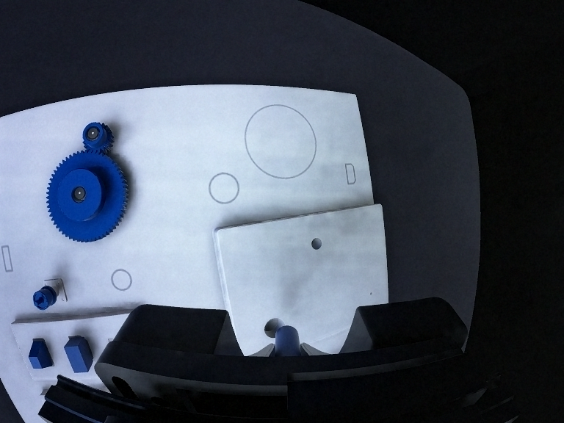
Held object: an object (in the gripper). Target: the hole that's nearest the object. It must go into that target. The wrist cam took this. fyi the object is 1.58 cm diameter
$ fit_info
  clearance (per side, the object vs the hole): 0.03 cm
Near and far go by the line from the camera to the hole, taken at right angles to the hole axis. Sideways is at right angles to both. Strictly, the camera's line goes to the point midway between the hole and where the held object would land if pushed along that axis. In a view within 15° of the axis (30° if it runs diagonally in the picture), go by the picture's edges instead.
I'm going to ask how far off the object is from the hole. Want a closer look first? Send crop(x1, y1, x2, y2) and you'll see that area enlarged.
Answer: crop(230, 280, 330, 380)
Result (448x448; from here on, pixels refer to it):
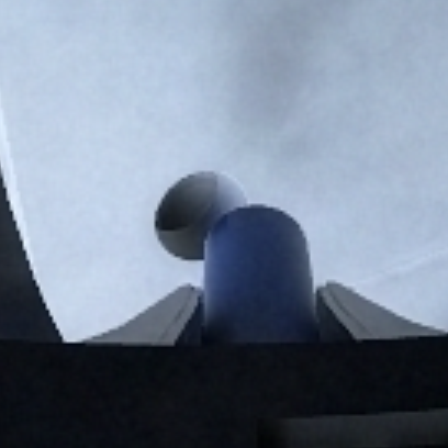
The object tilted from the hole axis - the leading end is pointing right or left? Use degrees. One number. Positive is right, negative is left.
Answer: 17.0
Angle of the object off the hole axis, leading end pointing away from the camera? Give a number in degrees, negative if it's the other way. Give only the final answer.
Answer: 15.9
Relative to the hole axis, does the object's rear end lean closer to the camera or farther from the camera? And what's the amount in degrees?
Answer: closer, 15.9°
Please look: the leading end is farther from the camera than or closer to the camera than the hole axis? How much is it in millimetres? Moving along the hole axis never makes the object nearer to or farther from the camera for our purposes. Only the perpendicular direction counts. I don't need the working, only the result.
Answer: closer, 2.7 mm
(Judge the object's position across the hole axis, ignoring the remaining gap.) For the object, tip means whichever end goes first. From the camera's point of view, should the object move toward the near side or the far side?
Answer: Toward the far side.
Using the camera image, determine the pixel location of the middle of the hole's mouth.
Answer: [202, 216]
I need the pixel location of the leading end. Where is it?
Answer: [256, 249]
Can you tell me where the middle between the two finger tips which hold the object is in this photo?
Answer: [255, 309]
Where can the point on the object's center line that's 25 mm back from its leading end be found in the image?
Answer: [259, 325]
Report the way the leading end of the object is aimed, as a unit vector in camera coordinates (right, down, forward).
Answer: [0.00, 0.04, 1.00]
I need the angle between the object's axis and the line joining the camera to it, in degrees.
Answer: 24.9°
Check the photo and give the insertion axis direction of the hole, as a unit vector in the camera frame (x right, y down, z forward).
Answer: [-0.39, 0.02, 0.92]
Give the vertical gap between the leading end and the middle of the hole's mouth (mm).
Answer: 22.4 mm
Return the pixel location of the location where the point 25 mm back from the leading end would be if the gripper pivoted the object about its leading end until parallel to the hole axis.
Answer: [332, 318]
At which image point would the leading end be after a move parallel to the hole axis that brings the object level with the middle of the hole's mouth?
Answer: [202, 198]
